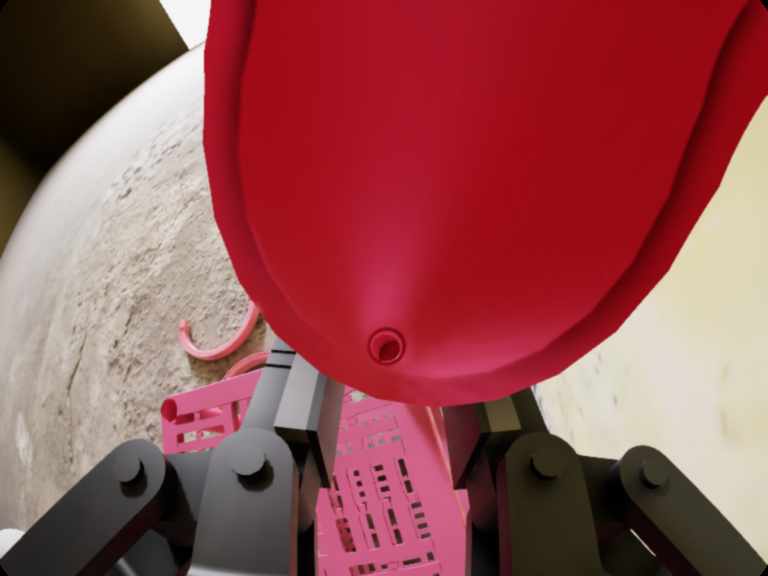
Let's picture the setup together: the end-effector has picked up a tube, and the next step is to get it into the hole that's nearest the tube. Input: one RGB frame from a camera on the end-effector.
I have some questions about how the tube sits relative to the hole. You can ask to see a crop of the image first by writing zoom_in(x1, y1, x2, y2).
zoom_in(300, 270, 430, 400)
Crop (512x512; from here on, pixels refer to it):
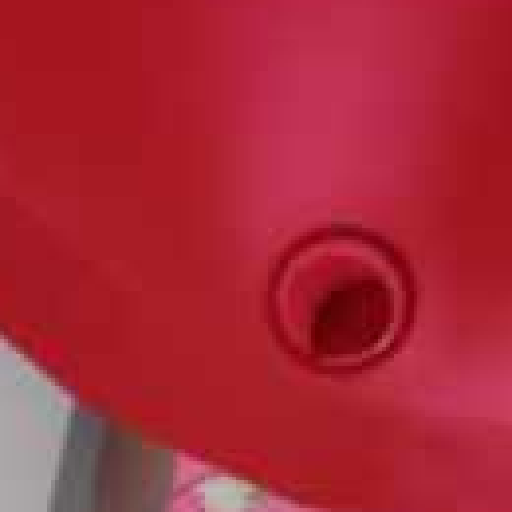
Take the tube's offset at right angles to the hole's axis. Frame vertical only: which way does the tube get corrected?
Toward the top
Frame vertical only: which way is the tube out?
Toward the bottom
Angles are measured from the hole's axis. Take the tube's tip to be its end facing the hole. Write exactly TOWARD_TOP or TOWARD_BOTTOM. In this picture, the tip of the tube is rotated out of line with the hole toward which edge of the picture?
TOWARD_TOP
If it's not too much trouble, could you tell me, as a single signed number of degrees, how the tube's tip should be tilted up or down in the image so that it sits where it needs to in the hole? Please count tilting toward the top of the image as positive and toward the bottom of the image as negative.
-14°
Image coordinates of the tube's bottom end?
[337, 309]
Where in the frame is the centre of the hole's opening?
[340, 298]
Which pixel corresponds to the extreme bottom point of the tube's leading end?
[337, 364]
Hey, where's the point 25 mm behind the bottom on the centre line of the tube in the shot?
[340, 300]
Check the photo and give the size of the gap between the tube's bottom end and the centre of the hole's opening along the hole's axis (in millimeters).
6.8 mm
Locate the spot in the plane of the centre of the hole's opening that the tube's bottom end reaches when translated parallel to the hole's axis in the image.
[346, 320]
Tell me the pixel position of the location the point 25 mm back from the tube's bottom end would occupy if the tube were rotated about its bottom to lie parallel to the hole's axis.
[298, 259]
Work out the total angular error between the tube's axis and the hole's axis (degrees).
20°
